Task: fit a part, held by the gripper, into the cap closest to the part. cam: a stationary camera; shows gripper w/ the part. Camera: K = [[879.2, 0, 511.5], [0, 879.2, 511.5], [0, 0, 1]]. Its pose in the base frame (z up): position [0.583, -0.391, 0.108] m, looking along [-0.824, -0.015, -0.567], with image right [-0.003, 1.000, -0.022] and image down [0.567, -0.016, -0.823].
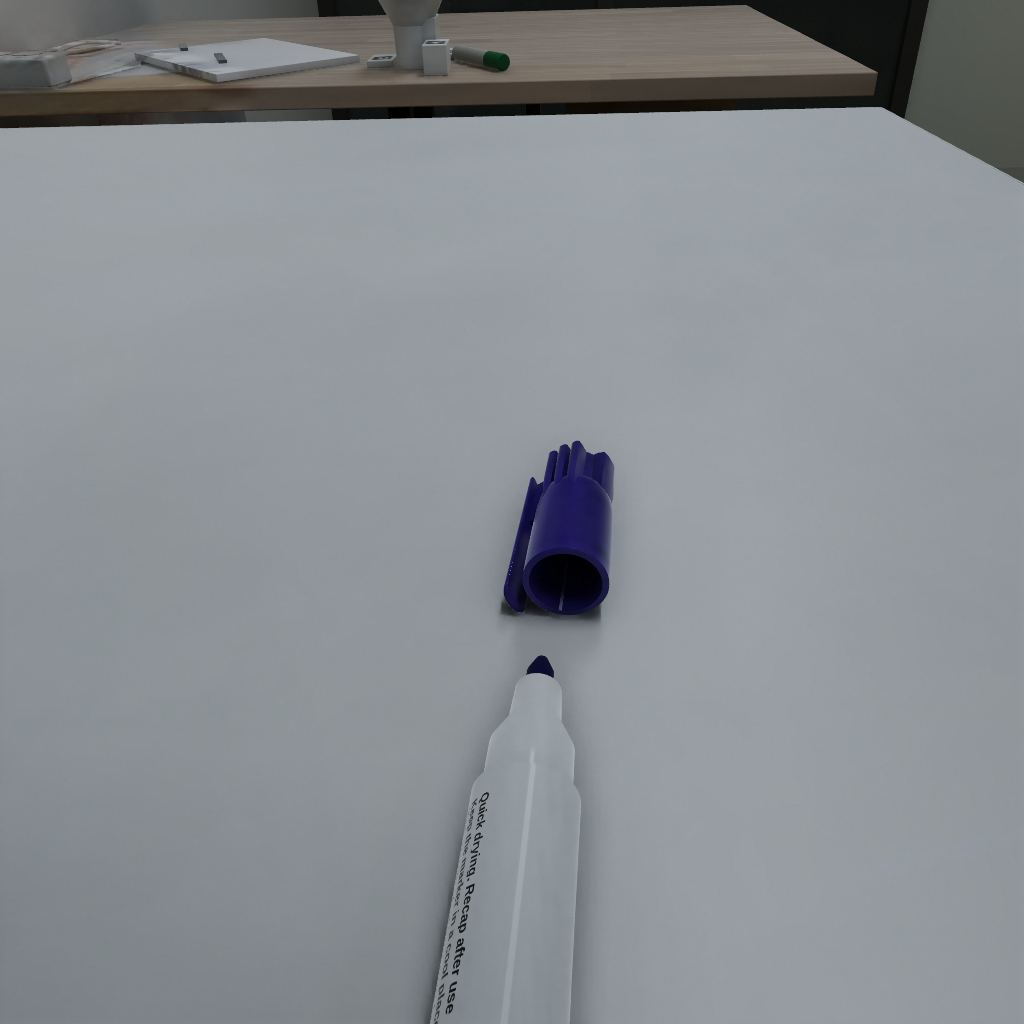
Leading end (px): x=542, y=657
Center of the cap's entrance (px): x=565, y=583
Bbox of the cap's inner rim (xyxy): [529, 553, 602, 611]
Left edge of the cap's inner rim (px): x=529, y=577
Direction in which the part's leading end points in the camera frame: [0.11, -0.54, 0.84]
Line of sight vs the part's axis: 42 degrees
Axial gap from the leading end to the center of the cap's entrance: 19 mm
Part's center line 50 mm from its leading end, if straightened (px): x=497, y=959
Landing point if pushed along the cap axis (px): x=553, y=584

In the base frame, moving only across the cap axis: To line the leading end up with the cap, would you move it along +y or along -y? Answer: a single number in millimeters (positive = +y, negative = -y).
2

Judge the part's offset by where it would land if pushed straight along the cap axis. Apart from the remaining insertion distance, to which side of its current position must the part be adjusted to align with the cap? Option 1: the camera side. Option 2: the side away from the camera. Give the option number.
1

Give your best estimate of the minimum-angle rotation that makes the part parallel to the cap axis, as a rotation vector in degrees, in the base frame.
[0, 2, -1]

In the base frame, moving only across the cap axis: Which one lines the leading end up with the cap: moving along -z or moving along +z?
+z

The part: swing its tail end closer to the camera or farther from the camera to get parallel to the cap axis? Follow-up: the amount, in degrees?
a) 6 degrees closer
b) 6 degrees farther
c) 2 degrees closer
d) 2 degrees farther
d

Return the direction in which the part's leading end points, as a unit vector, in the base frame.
[-0.99, 0.10, -0.03]

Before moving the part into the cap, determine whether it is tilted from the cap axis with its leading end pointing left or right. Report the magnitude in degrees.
Left, 1 degree

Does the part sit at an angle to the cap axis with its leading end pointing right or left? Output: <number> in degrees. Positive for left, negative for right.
1

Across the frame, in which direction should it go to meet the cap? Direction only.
right

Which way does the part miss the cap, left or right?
left
